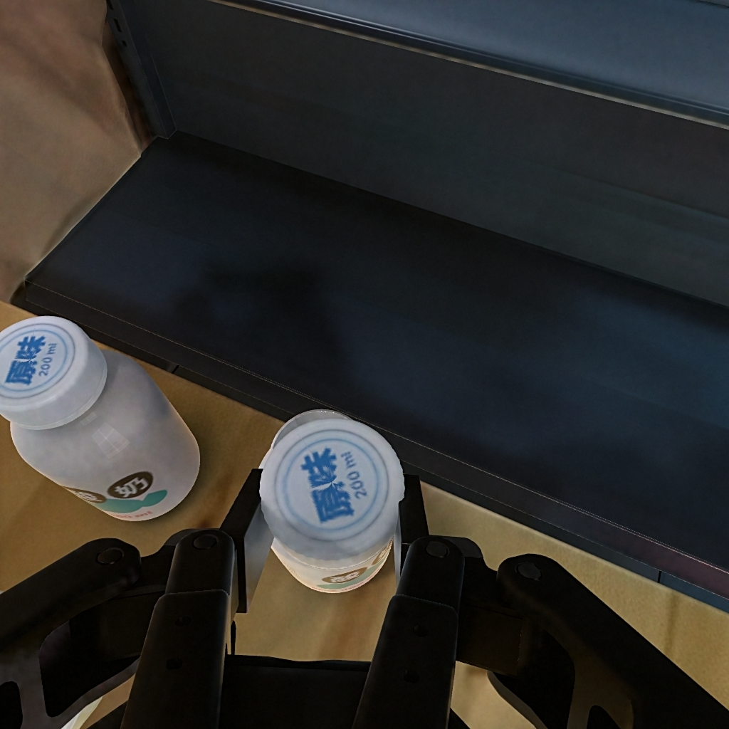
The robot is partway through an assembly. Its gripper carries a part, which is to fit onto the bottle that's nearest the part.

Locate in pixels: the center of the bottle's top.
(319, 455)

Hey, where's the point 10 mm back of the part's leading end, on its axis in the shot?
(333, 489)

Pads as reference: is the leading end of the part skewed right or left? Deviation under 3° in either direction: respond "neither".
neither

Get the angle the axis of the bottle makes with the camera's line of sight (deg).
20

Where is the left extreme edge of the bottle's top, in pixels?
(268, 465)

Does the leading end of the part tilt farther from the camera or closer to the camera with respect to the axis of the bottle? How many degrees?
0°

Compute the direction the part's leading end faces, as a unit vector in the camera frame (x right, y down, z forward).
[0.01, 0.49, 0.87]

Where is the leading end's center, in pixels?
(335, 499)

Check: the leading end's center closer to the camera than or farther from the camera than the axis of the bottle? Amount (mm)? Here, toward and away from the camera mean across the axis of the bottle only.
18 mm closer
